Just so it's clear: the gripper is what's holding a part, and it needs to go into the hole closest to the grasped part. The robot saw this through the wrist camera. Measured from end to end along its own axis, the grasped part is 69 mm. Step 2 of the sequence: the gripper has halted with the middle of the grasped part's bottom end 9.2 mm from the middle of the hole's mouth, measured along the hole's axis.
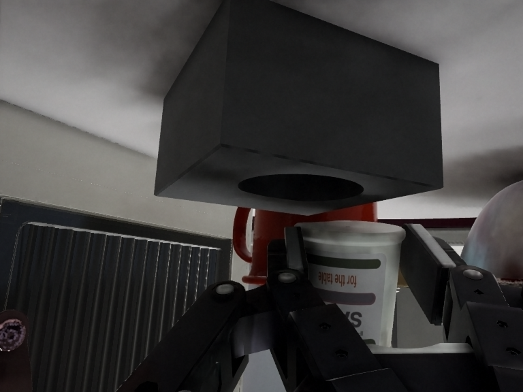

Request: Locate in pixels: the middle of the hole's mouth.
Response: [299, 189]
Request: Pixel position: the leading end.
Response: [348, 224]
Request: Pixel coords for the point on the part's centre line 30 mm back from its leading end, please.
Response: [346, 296]
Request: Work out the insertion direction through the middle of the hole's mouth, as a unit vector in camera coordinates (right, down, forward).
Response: [0.05, -0.98, 0.19]
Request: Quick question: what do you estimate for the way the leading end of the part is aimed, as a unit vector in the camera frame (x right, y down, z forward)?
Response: [0.02, -1.00, -0.06]
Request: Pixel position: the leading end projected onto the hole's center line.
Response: [299, 214]
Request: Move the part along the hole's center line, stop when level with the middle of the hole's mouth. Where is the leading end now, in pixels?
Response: [348, 202]
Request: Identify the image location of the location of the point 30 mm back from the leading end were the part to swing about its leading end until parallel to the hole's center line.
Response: [347, 299]
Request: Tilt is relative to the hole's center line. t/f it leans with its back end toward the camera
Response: false
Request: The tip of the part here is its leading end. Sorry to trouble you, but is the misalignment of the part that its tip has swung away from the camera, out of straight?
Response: No
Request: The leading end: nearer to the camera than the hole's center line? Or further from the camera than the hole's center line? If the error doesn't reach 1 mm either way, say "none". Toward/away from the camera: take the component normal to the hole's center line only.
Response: further
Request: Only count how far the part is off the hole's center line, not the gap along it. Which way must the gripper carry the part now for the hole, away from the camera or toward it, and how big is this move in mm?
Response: Toward the camera, 24.4 mm.
